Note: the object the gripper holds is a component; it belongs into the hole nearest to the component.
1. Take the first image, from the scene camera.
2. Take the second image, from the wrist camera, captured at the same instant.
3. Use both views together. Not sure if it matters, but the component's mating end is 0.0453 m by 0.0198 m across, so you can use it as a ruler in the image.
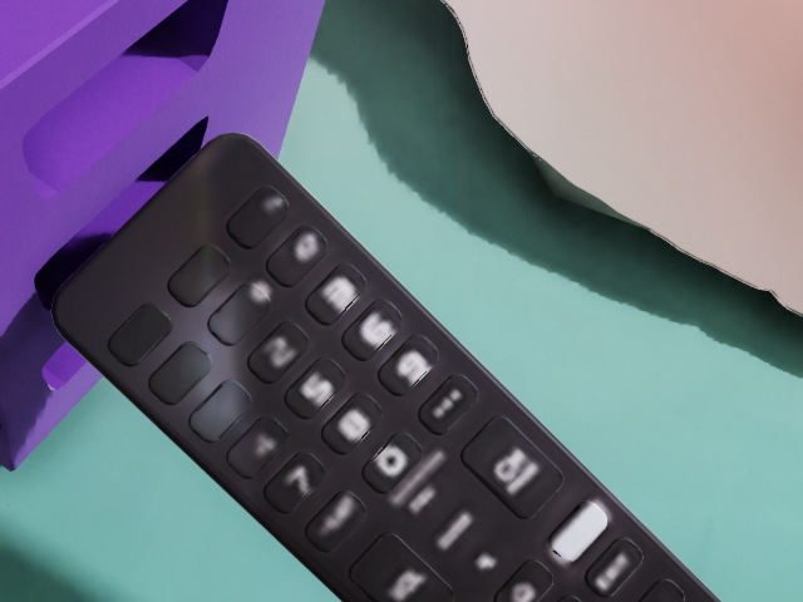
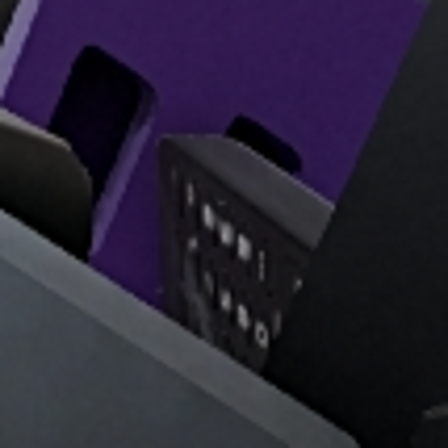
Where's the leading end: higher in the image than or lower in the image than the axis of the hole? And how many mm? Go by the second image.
1.4 mm higher
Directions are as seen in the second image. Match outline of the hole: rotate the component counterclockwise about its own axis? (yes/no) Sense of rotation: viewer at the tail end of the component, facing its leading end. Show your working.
Across its leading end, its midline runs from (156, 230) to (231, 219)
Matched to the hole, that would run from (160, 211) to (227, 237)
So it's rolled about 28° counterclockwise
Answer: No
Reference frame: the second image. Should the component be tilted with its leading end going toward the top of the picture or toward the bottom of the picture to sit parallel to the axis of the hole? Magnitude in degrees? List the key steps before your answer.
Leading end at (194, 224)
30 mm back along its center line: (247, 271)
If it were straight, that would be at (228, 251)
The difference has a component of 21.6 px toward the bottom of the picture
At about 4.88 px/mm, that's 21.6 / 4.88 = 4.4 mm
Its tail end leans asin(4.4 / 30) = 8° that way, so its leading end points toward the top of the picture
Answer: 8° down
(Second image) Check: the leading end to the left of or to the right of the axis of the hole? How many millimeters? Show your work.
Leading end at (194, 224), hole at (233, 223)
Gap along the axis ≈ 5.6 mm
Pushed straight in, it lands at (189, 219)
Its miss has a component of 44.4 px left
Scale that way ≈ 4.28 px/mm
Offset = 44.4 / 4.28 = 10.4 mm
Answer: 10.4 mm left
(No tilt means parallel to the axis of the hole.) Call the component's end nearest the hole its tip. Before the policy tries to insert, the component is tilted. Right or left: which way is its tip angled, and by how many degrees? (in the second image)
Left, 8 degrees
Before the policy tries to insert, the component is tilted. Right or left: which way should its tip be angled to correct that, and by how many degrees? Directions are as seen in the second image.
Right, 8 degrees
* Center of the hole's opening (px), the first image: (126, 217)
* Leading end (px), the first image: (142, 216)
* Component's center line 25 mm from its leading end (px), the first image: (247, 318)
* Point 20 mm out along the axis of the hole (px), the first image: (214, 280)
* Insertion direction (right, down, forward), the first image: [-0.82, -0.58, 0.04]
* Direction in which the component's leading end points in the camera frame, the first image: [-0.71, -0.70, -0.08]
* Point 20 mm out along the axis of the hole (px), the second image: (257, 240)
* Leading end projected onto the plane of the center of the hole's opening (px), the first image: (116, 198)
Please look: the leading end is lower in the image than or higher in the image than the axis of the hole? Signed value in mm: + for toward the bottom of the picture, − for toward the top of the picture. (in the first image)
-1.8
